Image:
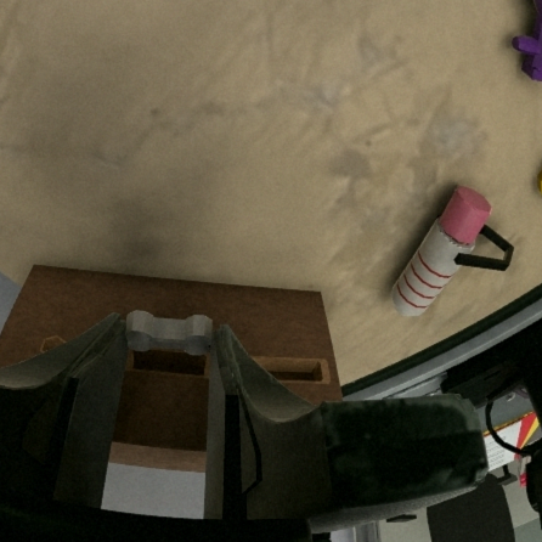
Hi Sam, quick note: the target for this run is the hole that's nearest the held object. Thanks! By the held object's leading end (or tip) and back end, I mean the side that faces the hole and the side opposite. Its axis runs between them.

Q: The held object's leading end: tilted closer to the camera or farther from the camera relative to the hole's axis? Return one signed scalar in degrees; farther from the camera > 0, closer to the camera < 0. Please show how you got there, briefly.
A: Leading end at (168, 343)
10 mm back along its center line: (168, 332)
If it were straight, that would be at (169, 328)
The difference has a component of 3.8 px closer to the camera
At about 2.1 px/mm, that's 3.8 / 2.1 = 1.8 mm
Its back end leans asin(1.8 / 10) = 10° that way, so its leading end points farther from the camera
Answer: 10
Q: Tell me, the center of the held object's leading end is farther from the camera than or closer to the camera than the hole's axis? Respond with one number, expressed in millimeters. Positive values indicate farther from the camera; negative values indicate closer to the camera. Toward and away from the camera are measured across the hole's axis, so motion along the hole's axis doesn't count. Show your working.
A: Leading end at (168, 343), hole at (168, 361)
Gap along the axis ≈ 15.0 mm
Pushed straight in, it lands at (168, 362)
Its miss has a component of 0.8 px closer to the camera
Scale that way ≈ 1.94 px/mm
Offset = 0.8 / 1.94 = 0.4 mm
Answer: -0.4
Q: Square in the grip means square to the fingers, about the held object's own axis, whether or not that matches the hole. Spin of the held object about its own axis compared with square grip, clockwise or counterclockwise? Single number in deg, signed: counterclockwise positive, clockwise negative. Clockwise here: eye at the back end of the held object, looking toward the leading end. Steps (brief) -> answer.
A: Across its leading end, its midline runs from (132, 340) to (204, 345)
Square in the fingers, that would run from (132, 339) to (204, 345)
So it's rolled about 1° counterclockwise
Answer: 1
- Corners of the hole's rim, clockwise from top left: (133, 347), (206, 354), (205, 375), (129, 368)
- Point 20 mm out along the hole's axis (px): (169, 335)
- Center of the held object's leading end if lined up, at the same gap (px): (169, 342)
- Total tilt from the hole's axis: 10 deg
